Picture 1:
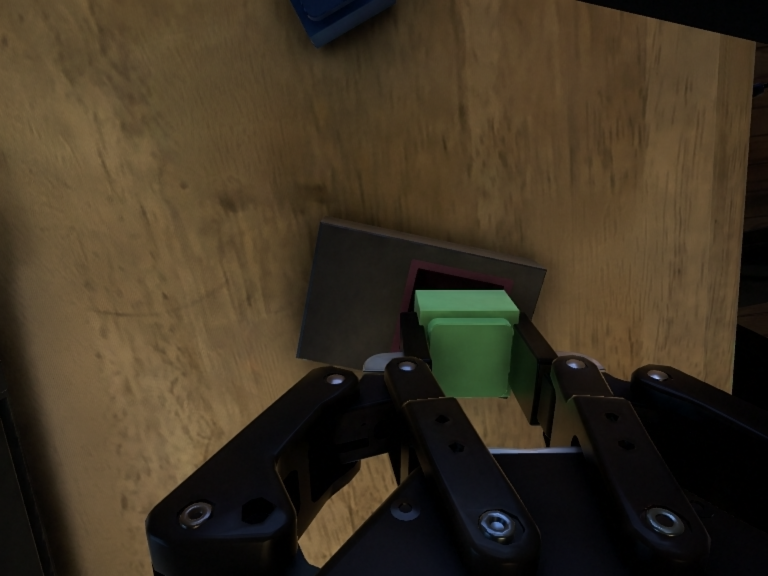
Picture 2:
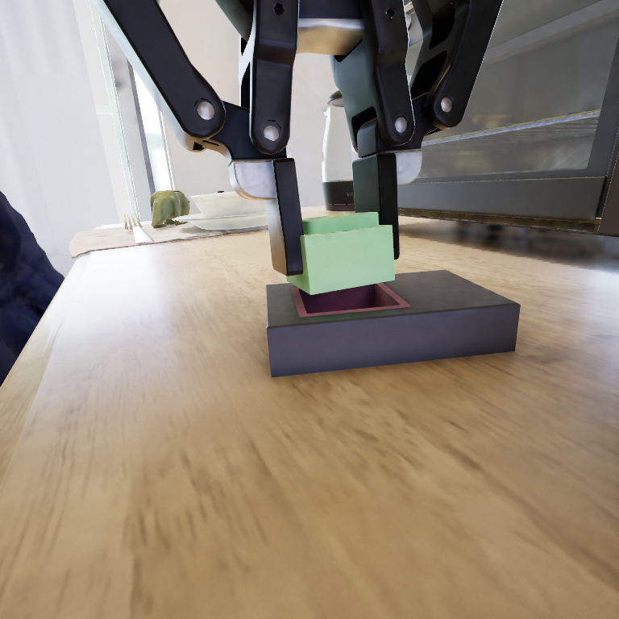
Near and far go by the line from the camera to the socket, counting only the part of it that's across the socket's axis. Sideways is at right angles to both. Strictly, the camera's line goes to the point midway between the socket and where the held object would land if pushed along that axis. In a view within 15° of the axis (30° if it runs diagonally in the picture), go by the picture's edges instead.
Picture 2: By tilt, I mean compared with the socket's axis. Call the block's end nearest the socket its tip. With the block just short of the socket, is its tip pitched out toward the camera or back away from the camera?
Out toward the camera

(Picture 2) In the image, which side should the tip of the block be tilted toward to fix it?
Left

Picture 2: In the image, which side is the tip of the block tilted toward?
Right

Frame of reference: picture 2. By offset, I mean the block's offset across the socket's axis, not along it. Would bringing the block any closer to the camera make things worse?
No

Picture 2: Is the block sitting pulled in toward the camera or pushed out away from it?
Pushed out away from the camera, 1.9 mm.

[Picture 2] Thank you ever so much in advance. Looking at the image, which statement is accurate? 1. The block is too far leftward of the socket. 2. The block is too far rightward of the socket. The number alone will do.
1

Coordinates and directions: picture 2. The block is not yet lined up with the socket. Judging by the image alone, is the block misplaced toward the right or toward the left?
Toward the left

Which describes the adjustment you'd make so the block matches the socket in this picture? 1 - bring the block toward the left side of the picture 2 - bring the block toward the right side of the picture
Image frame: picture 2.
2
